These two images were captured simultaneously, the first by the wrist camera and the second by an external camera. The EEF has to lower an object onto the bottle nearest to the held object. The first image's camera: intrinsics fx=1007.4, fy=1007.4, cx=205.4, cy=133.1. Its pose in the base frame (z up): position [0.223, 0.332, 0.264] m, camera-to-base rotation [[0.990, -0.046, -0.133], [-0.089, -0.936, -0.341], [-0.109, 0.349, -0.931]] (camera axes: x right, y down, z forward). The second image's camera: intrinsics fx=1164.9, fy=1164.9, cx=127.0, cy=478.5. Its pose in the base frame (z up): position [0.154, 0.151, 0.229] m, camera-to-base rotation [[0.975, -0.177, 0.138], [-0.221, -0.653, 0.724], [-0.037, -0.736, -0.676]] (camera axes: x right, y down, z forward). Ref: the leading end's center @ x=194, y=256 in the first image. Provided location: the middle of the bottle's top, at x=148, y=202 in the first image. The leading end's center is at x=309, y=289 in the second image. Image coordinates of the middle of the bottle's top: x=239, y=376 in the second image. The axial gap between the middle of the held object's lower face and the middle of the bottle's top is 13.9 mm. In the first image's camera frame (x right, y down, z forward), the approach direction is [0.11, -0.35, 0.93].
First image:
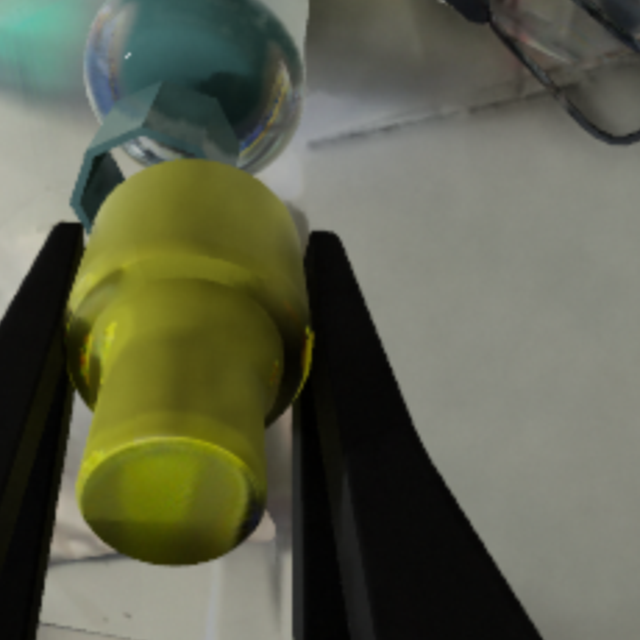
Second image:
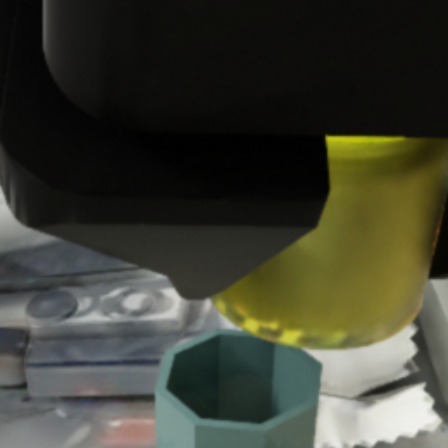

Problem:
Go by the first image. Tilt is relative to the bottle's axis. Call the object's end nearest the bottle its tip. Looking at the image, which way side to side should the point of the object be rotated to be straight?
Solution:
Right

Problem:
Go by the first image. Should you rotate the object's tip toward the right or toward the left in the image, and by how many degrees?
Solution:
Toward the right, 4°

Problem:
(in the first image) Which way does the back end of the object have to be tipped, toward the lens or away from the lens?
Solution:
Away from the lens

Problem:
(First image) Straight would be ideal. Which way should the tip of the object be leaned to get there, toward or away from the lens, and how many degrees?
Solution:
Toward the lens, 2°
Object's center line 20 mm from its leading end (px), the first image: x=186, y=335
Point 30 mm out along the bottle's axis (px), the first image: x=108, y=306
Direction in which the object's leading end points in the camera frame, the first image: [0.04, -0.34, 0.94]
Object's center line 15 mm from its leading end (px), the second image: x=326, y=183
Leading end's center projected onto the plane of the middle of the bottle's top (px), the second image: x=302, y=375
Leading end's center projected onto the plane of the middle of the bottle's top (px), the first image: x=206, y=212

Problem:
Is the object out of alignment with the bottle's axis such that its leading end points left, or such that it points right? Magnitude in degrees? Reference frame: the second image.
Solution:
4° left
